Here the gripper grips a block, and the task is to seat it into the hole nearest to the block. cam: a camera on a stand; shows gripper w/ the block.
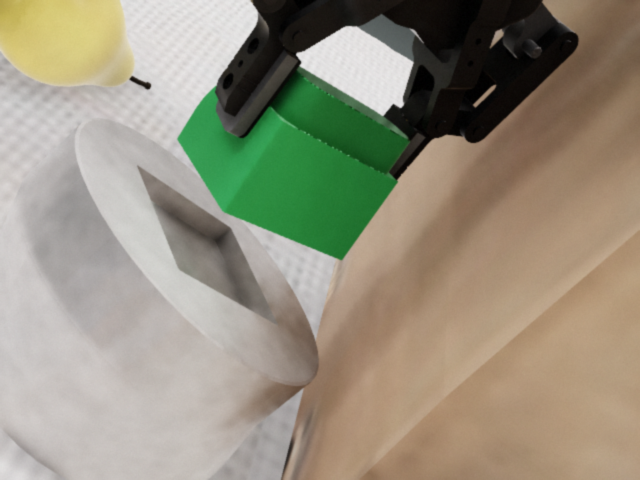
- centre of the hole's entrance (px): (208, 246)
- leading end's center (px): (258, 198)
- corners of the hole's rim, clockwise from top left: (136, 164), (231, 227), (278, 326), (178, 269)
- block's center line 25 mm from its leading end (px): (291, 149)
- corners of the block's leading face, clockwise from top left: (176, 137), (286, 188), (343, 261), (222, 211)
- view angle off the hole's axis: 72.3°
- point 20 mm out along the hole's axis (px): (243, 215)
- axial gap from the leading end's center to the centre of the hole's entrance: 28.0 mm
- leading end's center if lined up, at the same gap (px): (257, 203)
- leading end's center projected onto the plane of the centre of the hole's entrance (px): (210, 241)
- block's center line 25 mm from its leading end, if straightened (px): (303, 159)
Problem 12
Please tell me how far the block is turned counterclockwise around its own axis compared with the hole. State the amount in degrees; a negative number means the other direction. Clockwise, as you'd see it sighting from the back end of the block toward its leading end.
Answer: -6.2
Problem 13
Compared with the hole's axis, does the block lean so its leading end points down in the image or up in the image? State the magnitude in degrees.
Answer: down, 14.7°
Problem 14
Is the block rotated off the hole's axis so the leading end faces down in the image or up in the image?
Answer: down
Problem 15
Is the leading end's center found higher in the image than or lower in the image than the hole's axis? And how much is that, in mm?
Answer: higher, 1.1 mm
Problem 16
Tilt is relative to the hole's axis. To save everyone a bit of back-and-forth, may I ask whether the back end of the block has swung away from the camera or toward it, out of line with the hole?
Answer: Toward
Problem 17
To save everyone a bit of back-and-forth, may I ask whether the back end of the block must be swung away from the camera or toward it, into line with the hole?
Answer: Away
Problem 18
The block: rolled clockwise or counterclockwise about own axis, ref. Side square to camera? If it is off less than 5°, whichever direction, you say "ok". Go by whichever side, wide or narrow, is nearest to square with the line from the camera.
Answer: counterclockwise
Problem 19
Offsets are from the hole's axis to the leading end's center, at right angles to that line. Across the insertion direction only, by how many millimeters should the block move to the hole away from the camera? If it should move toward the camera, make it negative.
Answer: -6.6 mm
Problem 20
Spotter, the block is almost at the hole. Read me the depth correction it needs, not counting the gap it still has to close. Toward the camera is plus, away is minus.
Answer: +6.6 mm
